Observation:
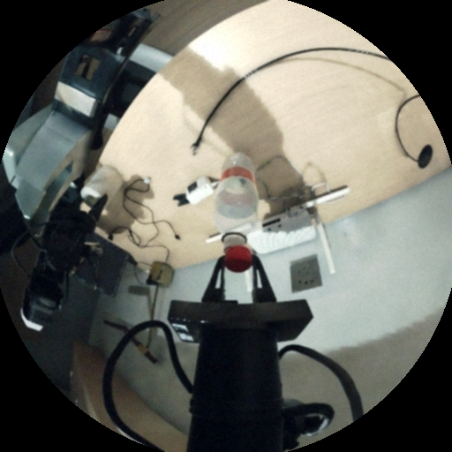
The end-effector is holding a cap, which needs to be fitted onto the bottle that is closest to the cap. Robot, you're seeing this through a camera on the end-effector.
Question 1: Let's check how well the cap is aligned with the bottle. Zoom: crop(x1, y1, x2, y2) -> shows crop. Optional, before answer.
crop(190, 210, 290, 310)
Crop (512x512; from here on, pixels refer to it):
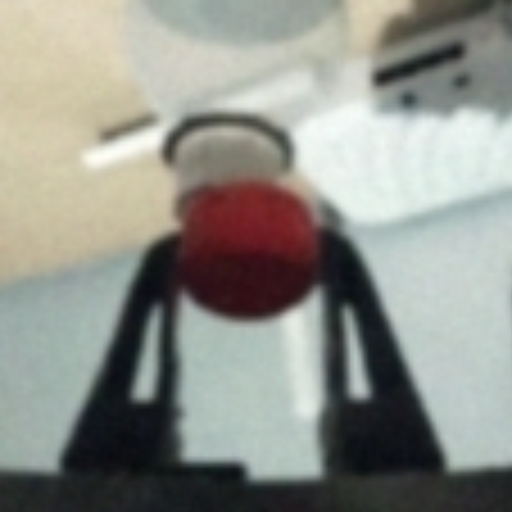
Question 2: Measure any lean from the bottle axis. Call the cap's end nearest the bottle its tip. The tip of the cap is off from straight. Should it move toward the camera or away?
toward
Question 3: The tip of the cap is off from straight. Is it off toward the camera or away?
away
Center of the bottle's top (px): (225, 211)
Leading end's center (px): (248, 227)
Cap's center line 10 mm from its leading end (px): (249, 262)
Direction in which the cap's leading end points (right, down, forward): [0.03, -0.64, 0.77]
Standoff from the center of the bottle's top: 5.1 mm
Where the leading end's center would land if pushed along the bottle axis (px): (249, 208)
